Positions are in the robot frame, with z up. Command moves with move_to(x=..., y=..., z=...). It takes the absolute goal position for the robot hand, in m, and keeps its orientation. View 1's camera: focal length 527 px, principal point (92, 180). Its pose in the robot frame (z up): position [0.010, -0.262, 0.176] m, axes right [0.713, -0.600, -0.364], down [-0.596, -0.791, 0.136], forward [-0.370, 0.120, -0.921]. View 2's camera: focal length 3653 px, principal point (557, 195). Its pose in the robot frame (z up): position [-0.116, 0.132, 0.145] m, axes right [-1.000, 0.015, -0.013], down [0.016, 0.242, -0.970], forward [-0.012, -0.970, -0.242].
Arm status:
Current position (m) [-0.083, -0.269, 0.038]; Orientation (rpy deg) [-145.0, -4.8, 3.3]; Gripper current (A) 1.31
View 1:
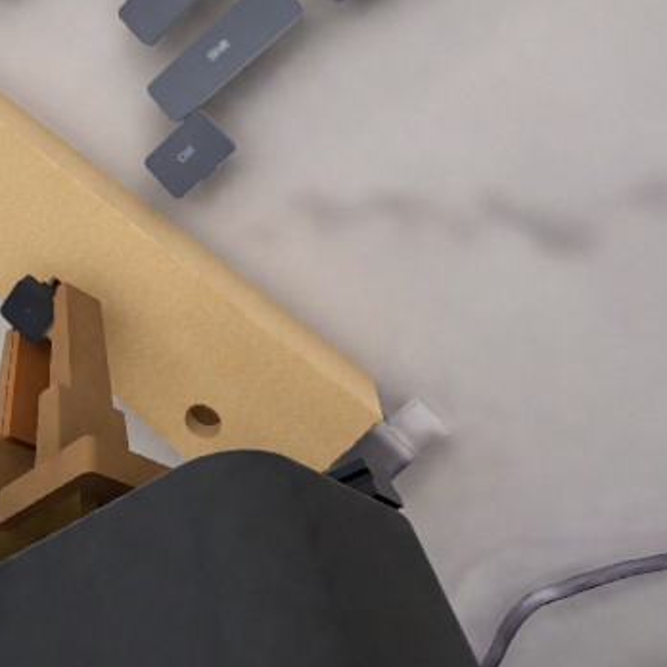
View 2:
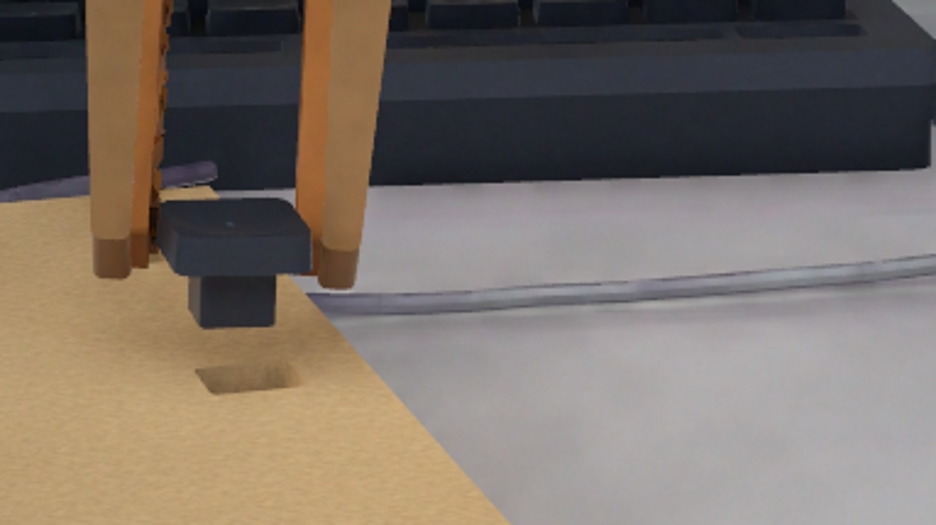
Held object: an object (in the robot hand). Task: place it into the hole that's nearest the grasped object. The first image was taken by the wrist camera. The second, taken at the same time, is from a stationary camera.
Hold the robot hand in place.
move_to(x=-0.083, y=-0.269, z=0.038)
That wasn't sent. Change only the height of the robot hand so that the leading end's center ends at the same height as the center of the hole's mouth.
move_to(x=-0.083, y=-0.269, z=0.030)
